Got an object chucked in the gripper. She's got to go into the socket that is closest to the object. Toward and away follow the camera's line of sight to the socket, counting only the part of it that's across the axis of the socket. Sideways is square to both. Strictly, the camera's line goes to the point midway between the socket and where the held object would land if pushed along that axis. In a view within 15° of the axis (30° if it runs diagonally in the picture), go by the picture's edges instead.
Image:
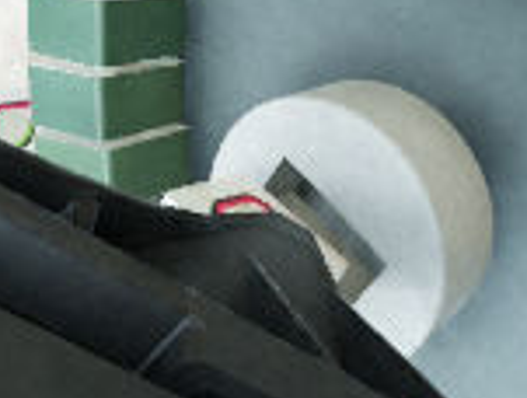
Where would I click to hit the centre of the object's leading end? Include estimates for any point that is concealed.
(273, 247)
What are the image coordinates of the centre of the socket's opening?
(312, 237)
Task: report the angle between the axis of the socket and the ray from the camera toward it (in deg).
41°
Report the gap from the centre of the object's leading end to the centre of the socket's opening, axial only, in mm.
7 mm
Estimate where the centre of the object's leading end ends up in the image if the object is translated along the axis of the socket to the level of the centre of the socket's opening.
(288, 239)
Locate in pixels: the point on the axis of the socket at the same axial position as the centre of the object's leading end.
(297, 245)
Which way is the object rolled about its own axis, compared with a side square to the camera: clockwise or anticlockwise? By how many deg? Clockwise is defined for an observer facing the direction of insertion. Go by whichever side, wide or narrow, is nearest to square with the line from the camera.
Anticlockwise, 25°
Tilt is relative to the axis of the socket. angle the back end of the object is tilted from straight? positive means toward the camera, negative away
+16°
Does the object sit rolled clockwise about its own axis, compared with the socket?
No
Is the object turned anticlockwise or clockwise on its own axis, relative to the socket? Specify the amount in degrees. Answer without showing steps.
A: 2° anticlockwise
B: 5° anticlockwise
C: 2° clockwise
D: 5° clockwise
B
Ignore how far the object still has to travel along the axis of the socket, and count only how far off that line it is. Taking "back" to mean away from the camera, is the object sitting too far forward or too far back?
too far back
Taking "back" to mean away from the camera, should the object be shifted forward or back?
forward
